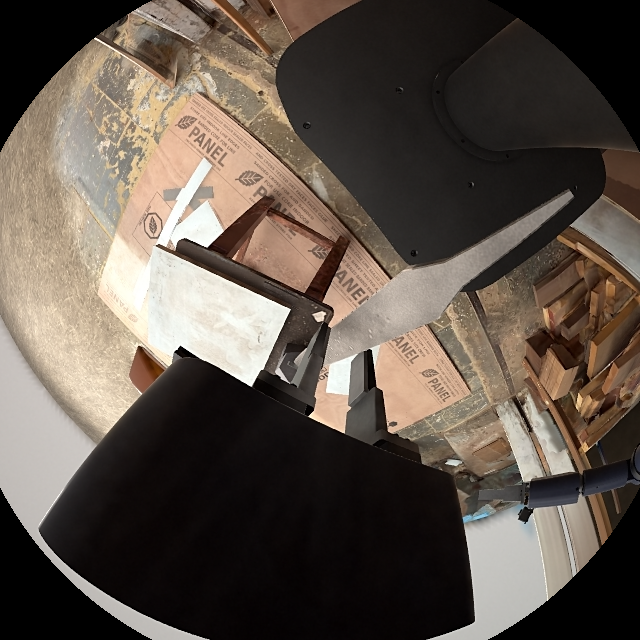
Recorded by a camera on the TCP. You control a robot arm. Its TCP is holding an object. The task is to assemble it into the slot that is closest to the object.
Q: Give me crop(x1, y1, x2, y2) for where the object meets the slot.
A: crop(240, 310, 340, 410)
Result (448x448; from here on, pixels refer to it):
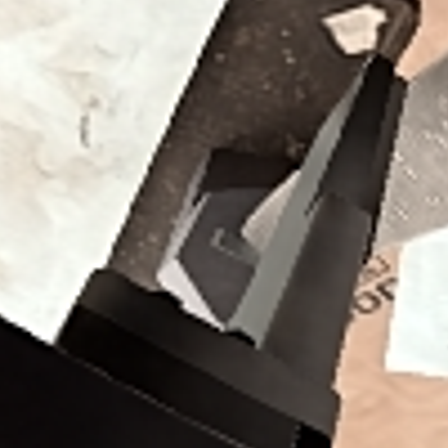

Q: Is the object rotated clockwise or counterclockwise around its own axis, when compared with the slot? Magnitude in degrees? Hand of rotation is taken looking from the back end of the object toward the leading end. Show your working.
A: Across its leading end, its midline runs from (242, 228) to (280, 277)
Matched to the slot, that would run from (234, 238) to (288, 267)
So it's rolled about 25° clockwise
=> 25° clockwise

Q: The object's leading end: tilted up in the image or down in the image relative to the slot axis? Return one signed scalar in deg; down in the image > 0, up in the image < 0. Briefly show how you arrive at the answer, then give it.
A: Leading end at (261, 253)
50 mm back along its center line: (299, 230)
If it were straight, that would be at (300, 225)
The difference has a component of 5.8 px down in the image
At about 3.59 px/mm, that's 5.8 / 3.59 = 1.6 mm
Its back end leans asin(1.6 / 50) = 2° that way, so its leading end points up in the image
=> -2

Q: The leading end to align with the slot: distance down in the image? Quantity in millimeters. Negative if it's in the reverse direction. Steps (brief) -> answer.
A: Leading end at (261, 253), slot at (253, 255)
Gap along the axis ≈ 10.3 mm
Pushed straight in, it lands at (254, 257)
Its miss has a component of 1.9 px down in the image
Scale that way ≈ 3.03 px/mm
Offset = 1.9 / 3.03 = 0.6 mm
=> -0.6
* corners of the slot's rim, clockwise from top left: (223, 231), (289, 266), (283, 280), (216, 245)
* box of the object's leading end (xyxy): [238, 225, 284, 280]
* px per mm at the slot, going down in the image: 3.0
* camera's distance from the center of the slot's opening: 36.4 cm
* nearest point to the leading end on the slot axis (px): (260, 250)
